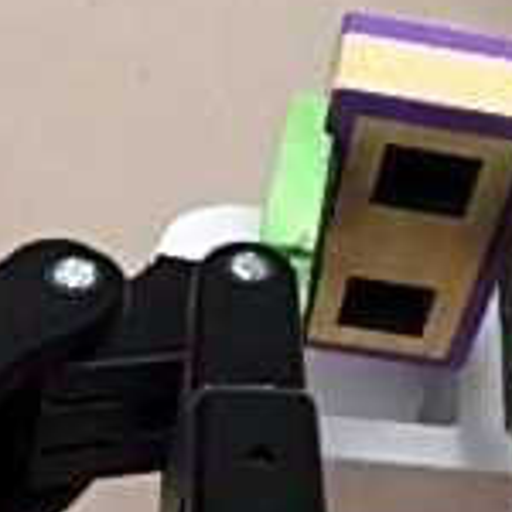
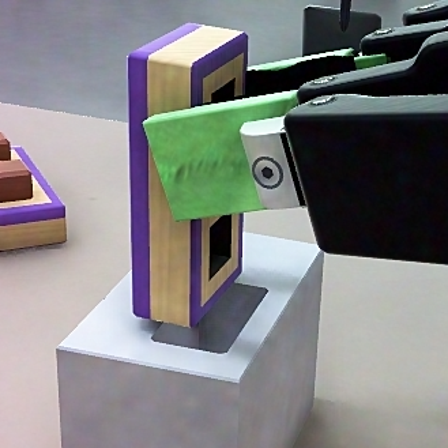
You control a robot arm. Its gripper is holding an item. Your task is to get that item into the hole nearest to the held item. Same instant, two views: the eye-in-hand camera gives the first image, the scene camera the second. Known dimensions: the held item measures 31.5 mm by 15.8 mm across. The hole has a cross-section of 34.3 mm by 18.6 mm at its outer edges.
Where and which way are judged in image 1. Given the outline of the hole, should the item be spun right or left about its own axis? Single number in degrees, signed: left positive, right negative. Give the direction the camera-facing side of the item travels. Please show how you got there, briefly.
Across its leading end, its midline runs from (280, 302) to (465, 331)
Matched to the hole, that would run from (280, 306) to (465, 327)
So it's rolled about 3° left
=> -3

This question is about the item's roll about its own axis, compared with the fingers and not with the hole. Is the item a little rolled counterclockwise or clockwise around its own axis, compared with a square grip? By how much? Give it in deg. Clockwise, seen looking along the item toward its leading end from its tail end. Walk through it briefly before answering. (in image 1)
Across its leading end, its midline runs from (280, 302) to (465, 331)
Square in the fingers, that would run from (280, 300) to (465, 332)
So it's rolled about 1° counterclockwise
=> counterclockwise, 1 deg

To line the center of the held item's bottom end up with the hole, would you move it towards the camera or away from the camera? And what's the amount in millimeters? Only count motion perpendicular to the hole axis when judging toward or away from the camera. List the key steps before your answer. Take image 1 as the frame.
Image 1: leading end at (373, 316), hole at (356, 362)
Image 2: leading end at (189, 295), hole at (212, 313)
Let g be the gap along the axis, d the offset away from image 1's camera, and s the offset to the right in image 1
s ≈ 0.6 mm
In image 1 it looks 7.4 mm out along the axis: 0.5 g + 0.87 d = 7.4
In image 2 it looks 4.4 mm out along the axis: 0.87 g + 0.26 d + 0.42 s = 4.4
Solving: g = 2.7 mm, d = 7.0 mm
=> towards, 7.0 mm

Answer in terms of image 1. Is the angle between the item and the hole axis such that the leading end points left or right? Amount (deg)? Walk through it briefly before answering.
Leading end at (373, 316)
50 mm back along its center line: (432, 127)
If it were straight, that would be at (428, 129)
The difference has a component of 2.7 px right
At about 6.91 px/mm, that's 2.7 / 6.91 = 0.4 mm
Its tail end leans asin(0.4 / 50) = 0° that way
=> 0 deg

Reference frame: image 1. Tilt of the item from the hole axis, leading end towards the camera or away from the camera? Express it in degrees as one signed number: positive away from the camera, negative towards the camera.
-1
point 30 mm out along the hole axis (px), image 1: (386, 258)
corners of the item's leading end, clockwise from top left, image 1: (287, 260), (466, 288), (463, 375), (273, 346)
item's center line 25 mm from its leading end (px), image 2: (189, 201)
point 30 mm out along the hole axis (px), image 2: (214, 201)
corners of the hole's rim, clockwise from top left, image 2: (201, 276), (270, 288), (225, 354), (148, 340)
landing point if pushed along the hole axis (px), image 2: (189, 304)
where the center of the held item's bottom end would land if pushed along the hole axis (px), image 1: (370, 325)
